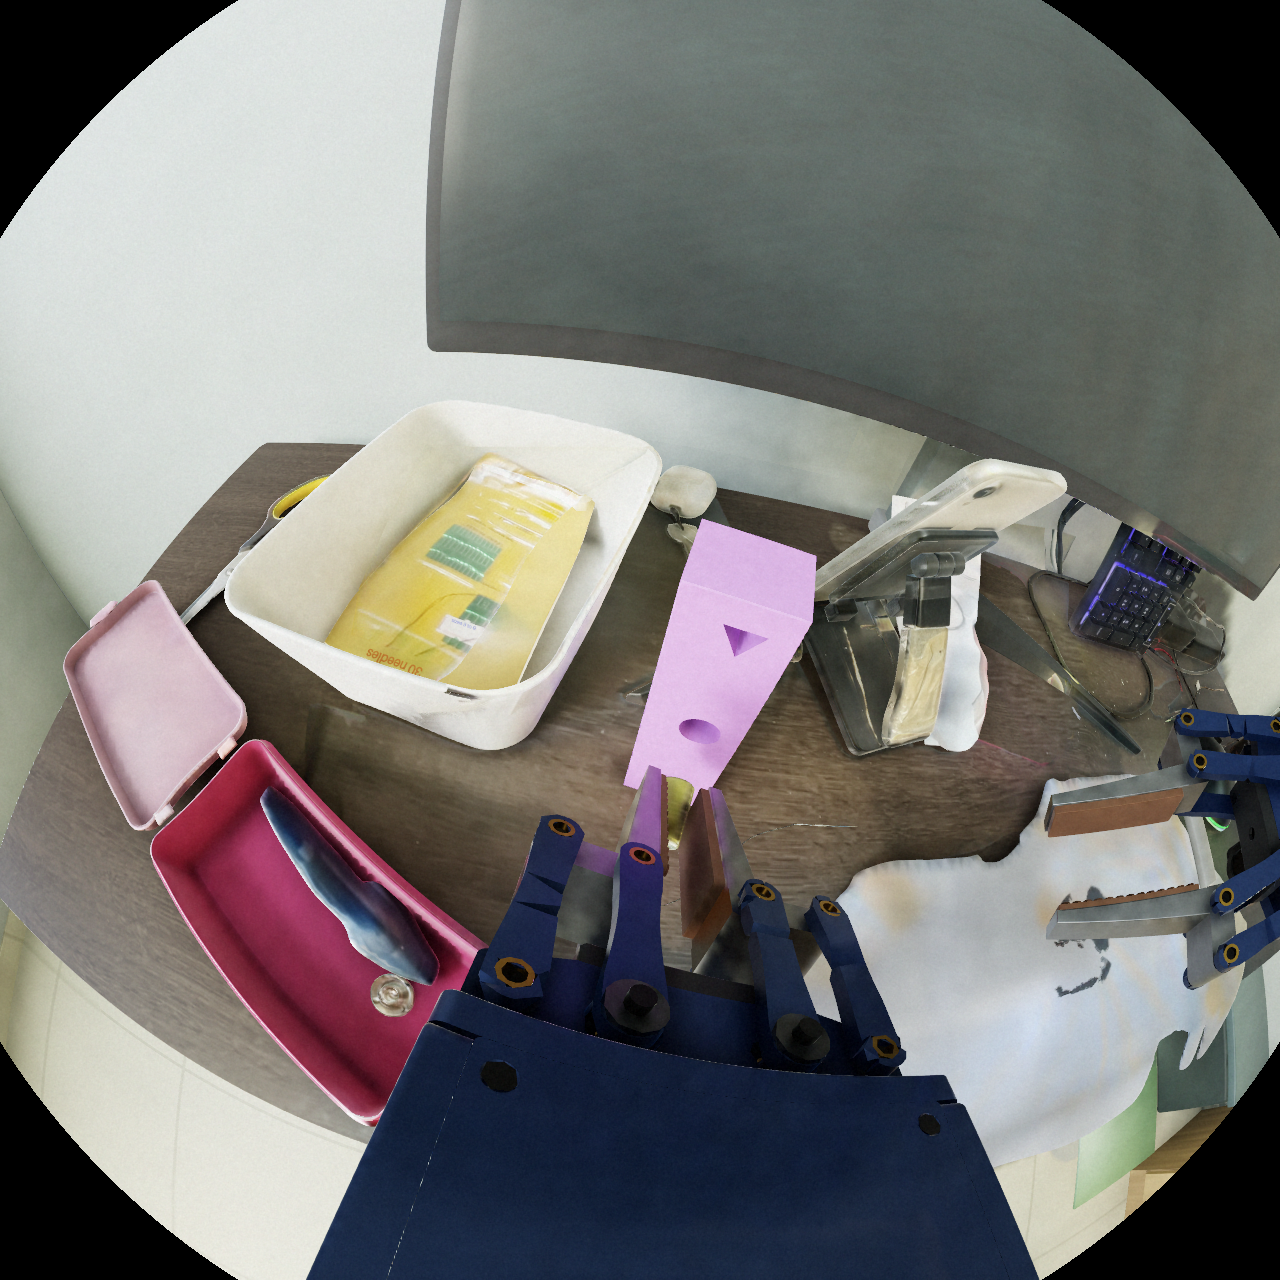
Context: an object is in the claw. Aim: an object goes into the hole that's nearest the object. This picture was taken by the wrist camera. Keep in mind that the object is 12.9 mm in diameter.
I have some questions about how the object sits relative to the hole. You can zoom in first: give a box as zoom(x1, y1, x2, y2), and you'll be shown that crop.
zoom(630, 680, 770, 820)
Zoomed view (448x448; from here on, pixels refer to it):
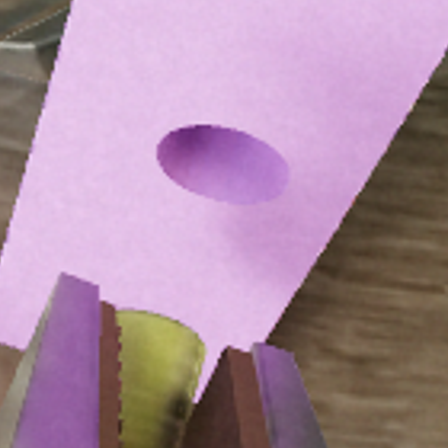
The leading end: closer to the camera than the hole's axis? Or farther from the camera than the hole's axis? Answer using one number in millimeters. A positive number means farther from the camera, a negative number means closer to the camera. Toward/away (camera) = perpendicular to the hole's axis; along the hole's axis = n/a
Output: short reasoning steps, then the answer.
Leading end at (152, 329), hole at (223, 166)
Gap along the axis ≈ 23.0 mm
Pushed straight in, it lands at (200, 158)
Its miss has a component of 1.8 px closer to the camera
Scale that way ≈ 4.57 px/mm
Offset = 1.8 / 4.57 = 0.4 mm
=> -0.4
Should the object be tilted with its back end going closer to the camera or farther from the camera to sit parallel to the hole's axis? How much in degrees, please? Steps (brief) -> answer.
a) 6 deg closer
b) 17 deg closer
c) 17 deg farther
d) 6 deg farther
If it were straight, the object would be seen about 64° from end-on
It's seen about 70° from end-on
Its back end leans 70 - 64 = 6° farther from the camera, so its leading end points closer to the camera
=> a
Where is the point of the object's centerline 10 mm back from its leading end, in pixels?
(128, 414)
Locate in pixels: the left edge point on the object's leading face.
(95, 314)
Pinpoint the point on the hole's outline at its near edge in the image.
(233, 128)
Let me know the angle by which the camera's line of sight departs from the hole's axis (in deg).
58 deg
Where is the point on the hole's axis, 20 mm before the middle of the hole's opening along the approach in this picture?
(183, 314)
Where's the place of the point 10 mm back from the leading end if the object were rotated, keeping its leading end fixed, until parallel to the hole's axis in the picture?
(129, 410)
